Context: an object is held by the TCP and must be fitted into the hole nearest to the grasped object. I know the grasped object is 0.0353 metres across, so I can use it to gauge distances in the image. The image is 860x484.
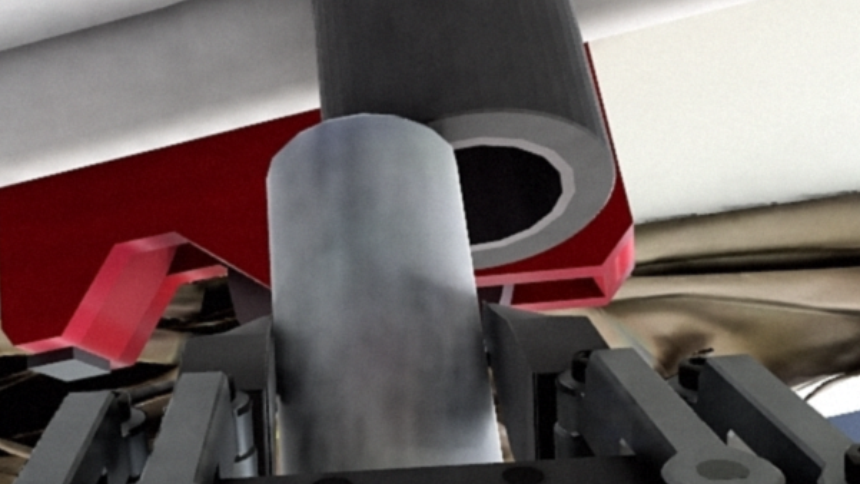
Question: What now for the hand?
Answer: Move the object 20.7 mm right and 21.2 mm to the far side. Then guide it straight in.
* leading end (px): [361, 162]
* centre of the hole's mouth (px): [472, 198]
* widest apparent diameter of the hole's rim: 181 px
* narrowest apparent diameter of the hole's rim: 98 px
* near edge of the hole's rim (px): [468, 146]
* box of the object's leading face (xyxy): [269, 109, 451, 210]
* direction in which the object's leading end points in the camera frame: [-0.08, -0.78, 0.62]
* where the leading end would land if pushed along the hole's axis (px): [359, 152]
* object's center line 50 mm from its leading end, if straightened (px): [387, 411]
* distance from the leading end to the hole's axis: 29.6 mm
